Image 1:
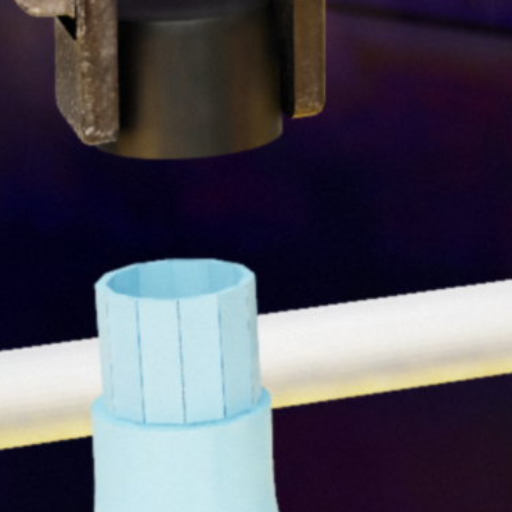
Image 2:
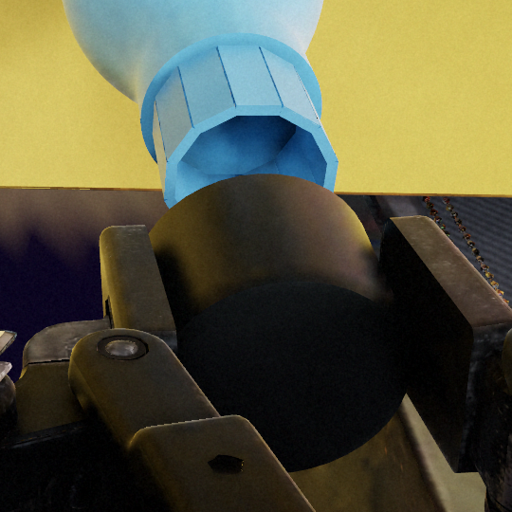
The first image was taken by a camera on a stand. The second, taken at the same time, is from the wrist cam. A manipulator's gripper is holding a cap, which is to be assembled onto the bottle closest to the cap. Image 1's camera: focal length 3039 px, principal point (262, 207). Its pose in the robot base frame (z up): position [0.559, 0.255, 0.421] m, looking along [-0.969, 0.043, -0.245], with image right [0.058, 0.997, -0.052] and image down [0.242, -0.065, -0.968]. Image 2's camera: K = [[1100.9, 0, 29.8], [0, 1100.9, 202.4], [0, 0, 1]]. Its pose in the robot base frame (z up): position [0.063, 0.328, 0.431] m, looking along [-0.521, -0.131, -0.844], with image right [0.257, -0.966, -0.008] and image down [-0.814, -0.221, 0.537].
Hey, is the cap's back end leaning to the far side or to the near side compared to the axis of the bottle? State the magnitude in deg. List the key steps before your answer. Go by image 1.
If it were straight, the cap would be seen about 77° from end-on
It's seen about 77° from end-on
Its back end leans 77 - 77 = 0°
Final answer: 0°
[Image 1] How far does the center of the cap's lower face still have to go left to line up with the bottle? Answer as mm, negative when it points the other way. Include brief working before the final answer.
Leading end at (188, 136), bottle at (174, 279)
Gap along the axis ≈ 28.8 mm
Pushed straight on, it lands at (196, 276)
Its miss has a component of 22.0 px right
Scale that way ≈ 4.99 px/mm
Offset = 22.0 / 4.99 = 4.4 mm
Final answer: 4.4
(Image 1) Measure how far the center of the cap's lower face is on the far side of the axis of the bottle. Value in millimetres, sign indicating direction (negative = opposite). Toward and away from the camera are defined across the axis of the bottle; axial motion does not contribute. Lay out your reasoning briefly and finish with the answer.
Image 1: leading end at (188, 136), bottle at (174, 279)
Image 2: leading end at (251, 272), bottle at (250, 181)
Let g be the gap along the axis, d the offset away from image 1's camera, and s the offset to the right in image 1
s ≈ 4.4 mm
In image 1 it looks 28.0 mm out along the axis: 0.96 g + 0.27 d = 28.0
In image 2 it looks -4.1 mm across the axis (right is positive): -0.59 d - 0.81 s = -4.1
Solving: g = 28.9 mm, d = 0.9 mm
Final answer: 0.9
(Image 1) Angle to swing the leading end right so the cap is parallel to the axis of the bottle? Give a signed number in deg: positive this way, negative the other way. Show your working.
Leading end at (188, 136)
20 mm back along its center line: (181, 38)
If it were straight, that would be at (182, 37)
The difference has a component of 1.0 px left
At about 5.08 px/mm, that's 1.0 / 5.08 = 0.2 mm
Its back end leans asin(0.2 / 20) = 1° that way, so its leading end points right
Final answer: -1
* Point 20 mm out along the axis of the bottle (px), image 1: (168, 182)
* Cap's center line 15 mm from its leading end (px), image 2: (268, 331)
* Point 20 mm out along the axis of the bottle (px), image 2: (269, 243)
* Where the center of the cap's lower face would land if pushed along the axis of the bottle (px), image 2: (226, 179)
